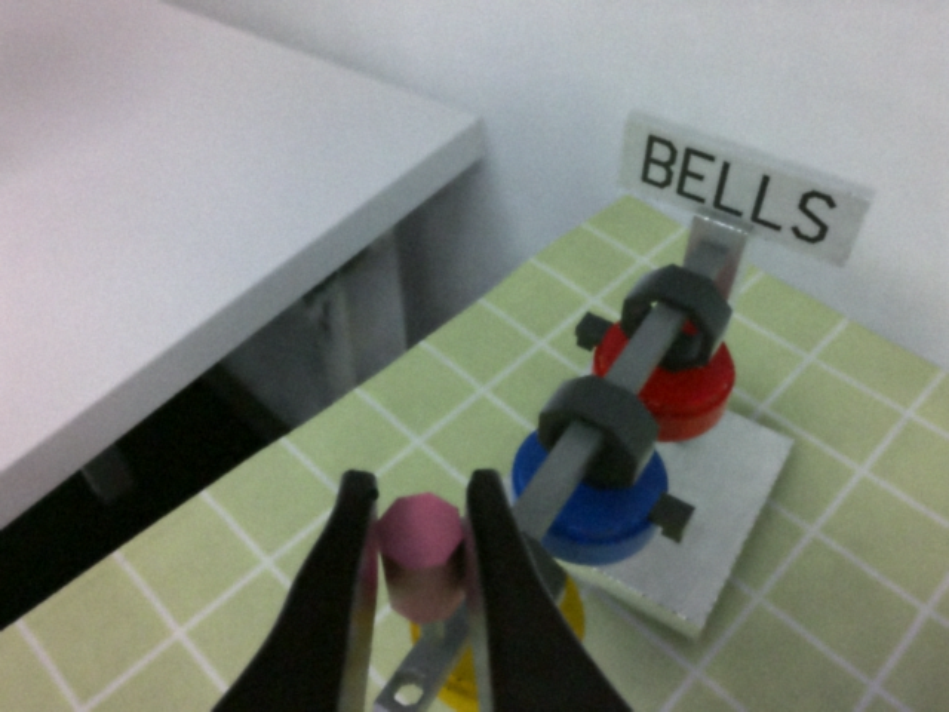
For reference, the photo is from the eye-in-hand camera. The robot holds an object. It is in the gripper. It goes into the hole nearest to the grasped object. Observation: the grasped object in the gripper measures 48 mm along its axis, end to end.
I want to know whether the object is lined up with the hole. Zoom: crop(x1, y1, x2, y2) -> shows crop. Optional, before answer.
crop(340, 512, 540, 712)
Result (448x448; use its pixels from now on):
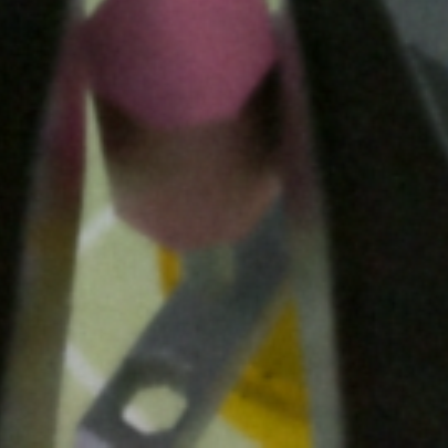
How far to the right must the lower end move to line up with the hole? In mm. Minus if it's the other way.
-7
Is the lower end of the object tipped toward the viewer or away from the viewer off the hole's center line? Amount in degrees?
0°
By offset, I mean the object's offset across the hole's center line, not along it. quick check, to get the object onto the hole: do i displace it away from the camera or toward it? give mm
toward the camera, 8 mm
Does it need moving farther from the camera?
No.
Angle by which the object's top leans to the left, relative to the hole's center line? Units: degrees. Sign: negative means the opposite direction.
0
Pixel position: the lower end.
[209, 293]
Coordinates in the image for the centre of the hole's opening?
[152, 395]
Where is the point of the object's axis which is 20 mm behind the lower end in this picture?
[198, 200]
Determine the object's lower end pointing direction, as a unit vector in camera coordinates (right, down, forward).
[0.01, 0.66, 0.75]
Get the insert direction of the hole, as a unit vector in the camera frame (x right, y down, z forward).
[0.01, 0.66, 0.75]
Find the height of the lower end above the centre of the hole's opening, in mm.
2 mm
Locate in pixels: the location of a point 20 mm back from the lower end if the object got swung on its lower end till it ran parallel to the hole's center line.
[200, 200]
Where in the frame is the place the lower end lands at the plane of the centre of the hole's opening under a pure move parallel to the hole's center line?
[209, 301]
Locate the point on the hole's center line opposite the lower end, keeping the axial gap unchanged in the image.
[151, 387]
